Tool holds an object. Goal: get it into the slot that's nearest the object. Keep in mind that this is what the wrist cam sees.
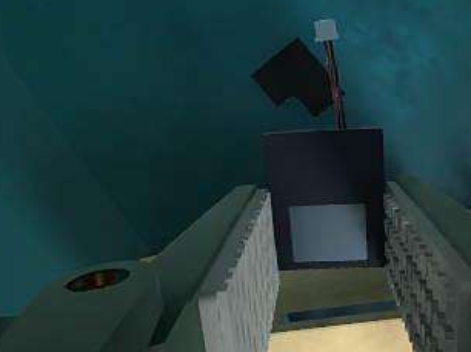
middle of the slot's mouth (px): (339, 311)
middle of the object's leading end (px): (331, 265)
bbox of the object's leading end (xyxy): [275, 260, 386, 271]
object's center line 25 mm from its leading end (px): (324, 154)
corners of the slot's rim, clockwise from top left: (287, 313), (394, 300), (395, 309), (284, 323)
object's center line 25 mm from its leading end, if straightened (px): (312, 155)
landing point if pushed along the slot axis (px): (339, 316)

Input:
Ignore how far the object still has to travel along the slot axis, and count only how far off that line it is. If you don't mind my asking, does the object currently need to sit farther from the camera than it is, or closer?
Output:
farther

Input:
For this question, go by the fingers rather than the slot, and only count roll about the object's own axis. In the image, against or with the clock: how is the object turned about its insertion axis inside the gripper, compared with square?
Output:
with the clock

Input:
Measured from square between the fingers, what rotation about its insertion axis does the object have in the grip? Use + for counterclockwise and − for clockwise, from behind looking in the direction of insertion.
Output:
-5°

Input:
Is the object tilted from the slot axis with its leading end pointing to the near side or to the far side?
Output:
far side

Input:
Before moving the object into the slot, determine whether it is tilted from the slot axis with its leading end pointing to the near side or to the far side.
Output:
far side

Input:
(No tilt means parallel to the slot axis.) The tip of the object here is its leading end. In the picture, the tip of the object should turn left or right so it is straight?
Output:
right

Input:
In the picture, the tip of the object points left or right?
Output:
left
